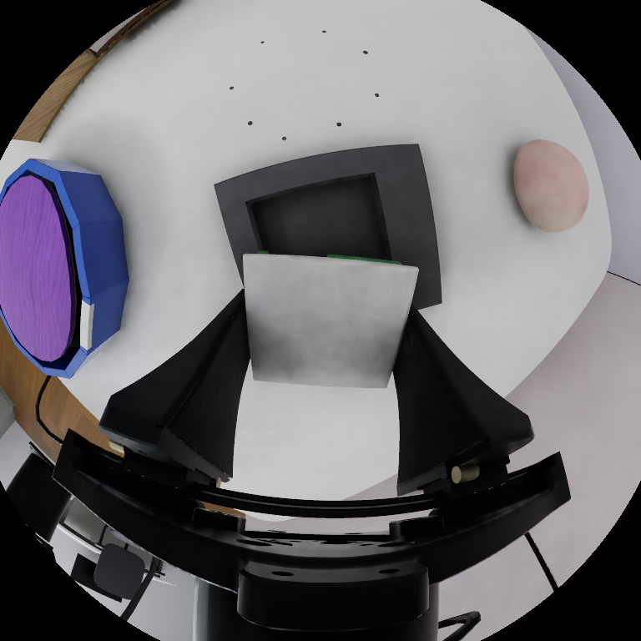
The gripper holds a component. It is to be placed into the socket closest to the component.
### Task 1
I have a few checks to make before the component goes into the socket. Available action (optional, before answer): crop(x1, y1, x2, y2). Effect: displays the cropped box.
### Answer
crop(110, 120, 460, 470)
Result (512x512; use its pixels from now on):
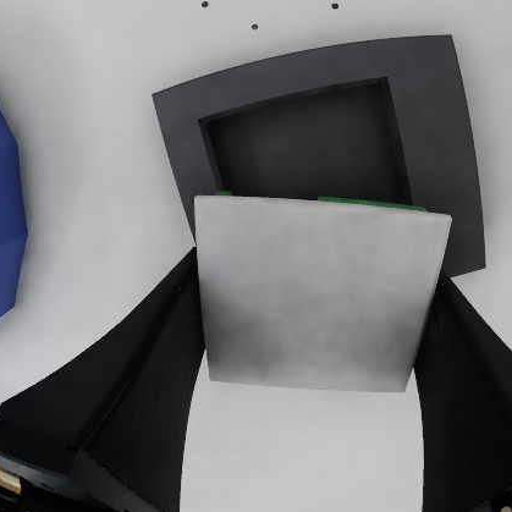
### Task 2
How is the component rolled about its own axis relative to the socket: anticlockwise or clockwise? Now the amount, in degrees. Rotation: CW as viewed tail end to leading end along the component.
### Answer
Clockwise, 17°
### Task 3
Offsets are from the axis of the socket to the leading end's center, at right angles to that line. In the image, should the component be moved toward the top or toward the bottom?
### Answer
Top
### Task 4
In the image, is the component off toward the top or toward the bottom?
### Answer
Bottom
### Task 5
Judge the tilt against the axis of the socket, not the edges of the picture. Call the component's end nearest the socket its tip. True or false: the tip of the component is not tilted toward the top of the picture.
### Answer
False
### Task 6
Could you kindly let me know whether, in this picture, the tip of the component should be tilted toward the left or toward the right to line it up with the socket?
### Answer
The tip should be tilted toward the left.
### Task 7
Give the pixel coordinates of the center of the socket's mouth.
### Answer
(311, 167)
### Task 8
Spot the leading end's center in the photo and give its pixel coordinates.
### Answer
(315, 271)
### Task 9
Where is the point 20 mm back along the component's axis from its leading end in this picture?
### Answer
(315, 306)
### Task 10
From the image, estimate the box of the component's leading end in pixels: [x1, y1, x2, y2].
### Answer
[218, 190, 423, 339]
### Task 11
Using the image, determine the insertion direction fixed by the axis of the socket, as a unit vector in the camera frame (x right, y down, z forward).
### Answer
[-0.09, -0.38, 0.92]
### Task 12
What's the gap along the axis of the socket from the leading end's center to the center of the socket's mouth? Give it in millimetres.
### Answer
Hard to tell when looking along the axis: about 3 to 15 mm. A look from the side would help.
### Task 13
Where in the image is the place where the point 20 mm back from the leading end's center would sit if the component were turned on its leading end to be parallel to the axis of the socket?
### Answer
(324, 298)
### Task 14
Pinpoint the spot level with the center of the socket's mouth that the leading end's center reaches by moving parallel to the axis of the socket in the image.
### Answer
(312, 263)
